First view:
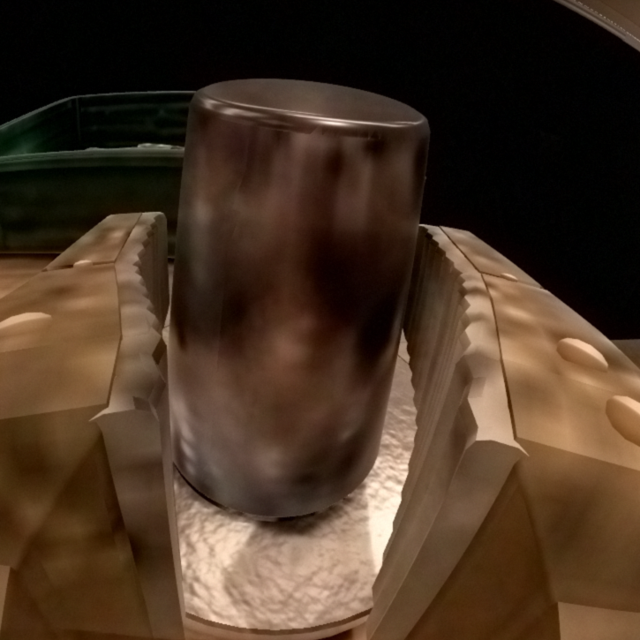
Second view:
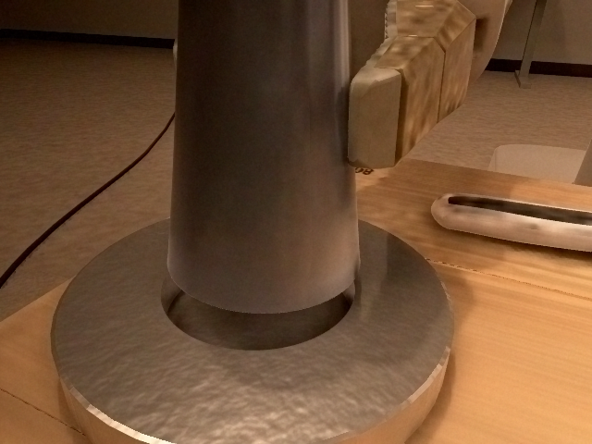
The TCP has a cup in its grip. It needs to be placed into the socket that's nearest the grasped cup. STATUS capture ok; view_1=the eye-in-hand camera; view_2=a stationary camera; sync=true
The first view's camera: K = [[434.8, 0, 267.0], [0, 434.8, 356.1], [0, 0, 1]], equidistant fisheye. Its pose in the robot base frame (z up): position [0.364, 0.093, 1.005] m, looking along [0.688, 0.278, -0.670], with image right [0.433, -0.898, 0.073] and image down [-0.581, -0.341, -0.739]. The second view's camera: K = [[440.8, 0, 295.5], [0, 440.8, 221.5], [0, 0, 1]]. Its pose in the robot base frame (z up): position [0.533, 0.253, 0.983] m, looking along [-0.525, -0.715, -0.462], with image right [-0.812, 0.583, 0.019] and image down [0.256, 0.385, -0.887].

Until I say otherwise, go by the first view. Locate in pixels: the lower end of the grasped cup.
(273, 418)

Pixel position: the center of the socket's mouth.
(271, 427)

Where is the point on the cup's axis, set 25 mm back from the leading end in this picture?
(279, 367)

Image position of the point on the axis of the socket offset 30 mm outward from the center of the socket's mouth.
(279, 369)

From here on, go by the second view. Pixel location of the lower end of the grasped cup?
(265, 255)

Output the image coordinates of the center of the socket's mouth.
(259, 281)

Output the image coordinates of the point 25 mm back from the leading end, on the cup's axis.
(265, 197)

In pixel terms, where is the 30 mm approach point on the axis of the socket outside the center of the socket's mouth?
(257, 214)

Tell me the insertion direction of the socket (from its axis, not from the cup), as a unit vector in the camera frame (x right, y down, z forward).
[-0.02, 0.89, 0.46]

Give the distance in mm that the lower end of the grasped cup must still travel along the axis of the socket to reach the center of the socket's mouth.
10.3 mm

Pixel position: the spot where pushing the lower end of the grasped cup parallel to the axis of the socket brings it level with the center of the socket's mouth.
(265, 276)

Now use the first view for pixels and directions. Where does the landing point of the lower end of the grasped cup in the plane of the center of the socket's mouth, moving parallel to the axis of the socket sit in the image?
(270, 437)

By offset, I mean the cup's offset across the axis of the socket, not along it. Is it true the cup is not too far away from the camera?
Yes

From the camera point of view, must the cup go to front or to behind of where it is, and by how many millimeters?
To behind, 4.3 mm

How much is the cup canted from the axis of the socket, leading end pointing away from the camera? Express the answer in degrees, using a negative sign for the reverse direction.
1.5

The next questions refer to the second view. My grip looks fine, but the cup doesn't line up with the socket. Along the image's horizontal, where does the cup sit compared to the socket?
To the right of it.

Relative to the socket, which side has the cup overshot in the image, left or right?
Right
